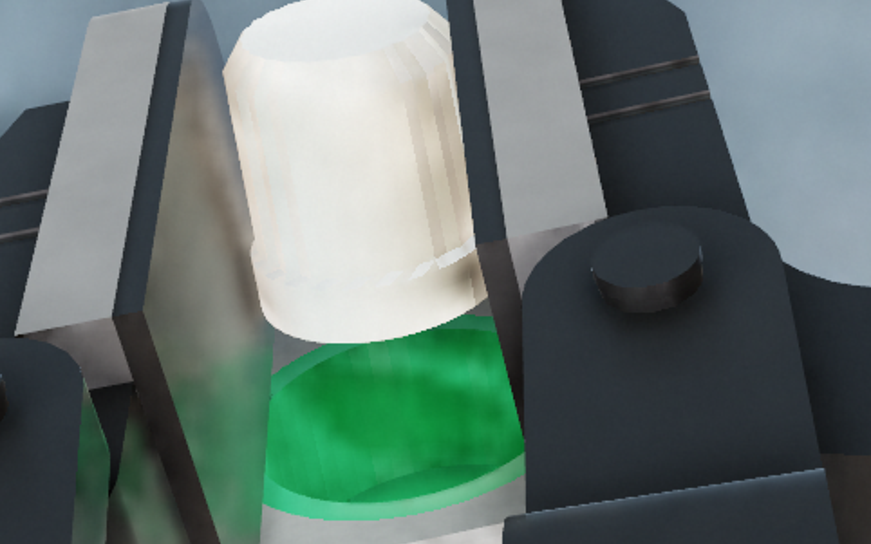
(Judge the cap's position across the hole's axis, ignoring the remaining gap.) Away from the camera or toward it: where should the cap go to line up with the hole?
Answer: Toward it
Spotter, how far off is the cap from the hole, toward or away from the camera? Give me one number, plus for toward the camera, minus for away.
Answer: -4.2 mm
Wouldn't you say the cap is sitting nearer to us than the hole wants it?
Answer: No
